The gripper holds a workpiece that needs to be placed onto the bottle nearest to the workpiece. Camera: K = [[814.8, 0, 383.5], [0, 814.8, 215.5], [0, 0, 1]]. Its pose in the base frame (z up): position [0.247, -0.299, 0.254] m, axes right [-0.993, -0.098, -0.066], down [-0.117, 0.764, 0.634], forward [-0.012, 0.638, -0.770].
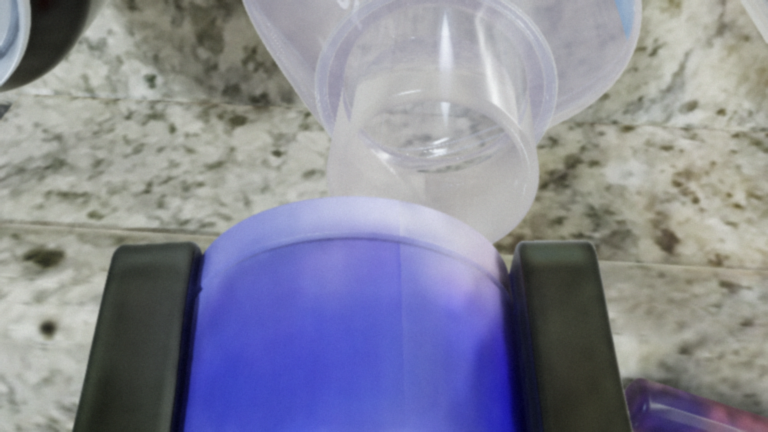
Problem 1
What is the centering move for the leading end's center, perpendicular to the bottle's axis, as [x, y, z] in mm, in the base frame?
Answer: [-7.5, 0.9, 0.0]

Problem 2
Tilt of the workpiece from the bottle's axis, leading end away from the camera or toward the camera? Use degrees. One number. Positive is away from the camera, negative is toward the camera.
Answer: -11

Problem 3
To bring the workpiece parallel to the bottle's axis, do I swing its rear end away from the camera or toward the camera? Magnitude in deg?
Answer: toward, 11 degrees

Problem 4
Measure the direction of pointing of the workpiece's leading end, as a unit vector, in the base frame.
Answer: [0.10, -0.19, -0.98]

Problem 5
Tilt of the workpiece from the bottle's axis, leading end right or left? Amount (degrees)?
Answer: left, 5 degrees

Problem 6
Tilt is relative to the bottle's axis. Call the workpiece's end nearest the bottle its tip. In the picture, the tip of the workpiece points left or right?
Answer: left

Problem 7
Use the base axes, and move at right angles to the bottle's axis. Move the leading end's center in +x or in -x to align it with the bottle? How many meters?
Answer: -x, 0.0075 m

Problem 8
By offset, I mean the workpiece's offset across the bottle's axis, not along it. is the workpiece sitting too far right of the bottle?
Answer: no

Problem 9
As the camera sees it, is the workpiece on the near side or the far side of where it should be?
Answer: the near side

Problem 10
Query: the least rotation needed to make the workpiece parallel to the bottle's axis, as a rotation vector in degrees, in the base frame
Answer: [11, 6, 0]
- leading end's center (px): (352, 295)
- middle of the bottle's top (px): (431, 179)
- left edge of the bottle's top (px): (325, 170)
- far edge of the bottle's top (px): (422, 258)
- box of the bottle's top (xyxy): [326, 86, 540, 258]
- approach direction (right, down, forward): [0.07, -0.63, 0.77]
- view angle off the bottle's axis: 37 degrees
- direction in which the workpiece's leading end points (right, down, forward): [-0.02, -0.78, 0.63]
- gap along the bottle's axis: 0.0215 m
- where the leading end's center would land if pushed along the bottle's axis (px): (370, 166)
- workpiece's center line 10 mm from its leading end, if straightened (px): (341, 375)
